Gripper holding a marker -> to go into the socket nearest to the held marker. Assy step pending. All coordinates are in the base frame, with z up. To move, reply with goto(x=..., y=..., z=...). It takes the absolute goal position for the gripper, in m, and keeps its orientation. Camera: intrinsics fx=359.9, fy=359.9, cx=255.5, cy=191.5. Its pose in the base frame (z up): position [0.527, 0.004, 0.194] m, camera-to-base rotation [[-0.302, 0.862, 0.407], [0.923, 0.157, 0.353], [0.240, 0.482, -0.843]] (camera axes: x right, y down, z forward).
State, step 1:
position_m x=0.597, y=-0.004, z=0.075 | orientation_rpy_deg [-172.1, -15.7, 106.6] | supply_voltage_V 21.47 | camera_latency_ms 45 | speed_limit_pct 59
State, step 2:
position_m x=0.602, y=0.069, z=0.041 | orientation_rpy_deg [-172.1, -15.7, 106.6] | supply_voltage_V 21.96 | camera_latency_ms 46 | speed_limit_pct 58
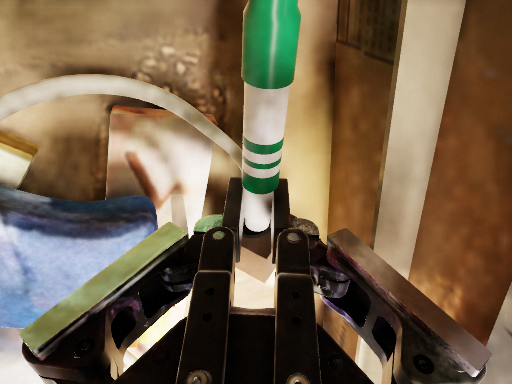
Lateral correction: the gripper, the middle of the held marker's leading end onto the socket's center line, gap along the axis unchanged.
goto(x=0.602, y=0.067, z=0.038)
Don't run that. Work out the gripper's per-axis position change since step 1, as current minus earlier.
x=0.005, y=0.073, z=-0.034
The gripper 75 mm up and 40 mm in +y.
goto(x=0.602, y=0.109, z=0.116)
